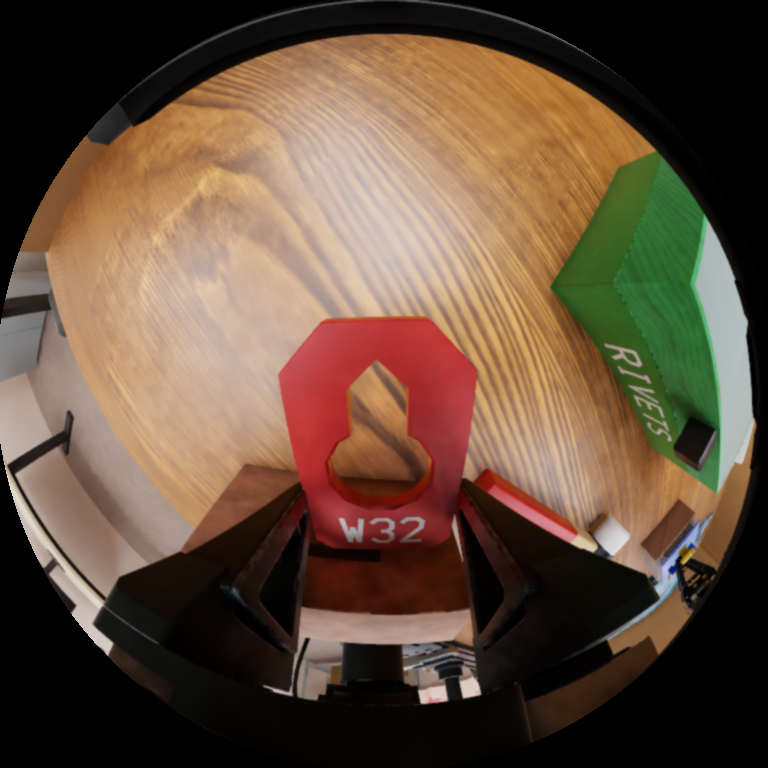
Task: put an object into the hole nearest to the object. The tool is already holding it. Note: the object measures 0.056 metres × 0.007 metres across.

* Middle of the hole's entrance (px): [319, 550]
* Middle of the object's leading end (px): [383, 543]
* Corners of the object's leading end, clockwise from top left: [331, 536], [435, 534], [437, 547], [329, 548]
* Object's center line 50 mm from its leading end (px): [379, 456]
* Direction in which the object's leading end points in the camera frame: [0.02, 0.93, 0.36]
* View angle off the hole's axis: 39°
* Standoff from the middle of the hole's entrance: 8 mm
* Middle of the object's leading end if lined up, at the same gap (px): [317, 540]
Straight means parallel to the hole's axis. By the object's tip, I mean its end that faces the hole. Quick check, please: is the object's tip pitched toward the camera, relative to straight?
No
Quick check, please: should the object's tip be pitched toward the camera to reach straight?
Yes
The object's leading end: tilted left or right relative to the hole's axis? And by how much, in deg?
Right, 6°
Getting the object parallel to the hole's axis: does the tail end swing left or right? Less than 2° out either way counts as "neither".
Right
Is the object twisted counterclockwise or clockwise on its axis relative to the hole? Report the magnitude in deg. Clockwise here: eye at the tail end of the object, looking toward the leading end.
Clockwise, 1°
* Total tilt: 8°
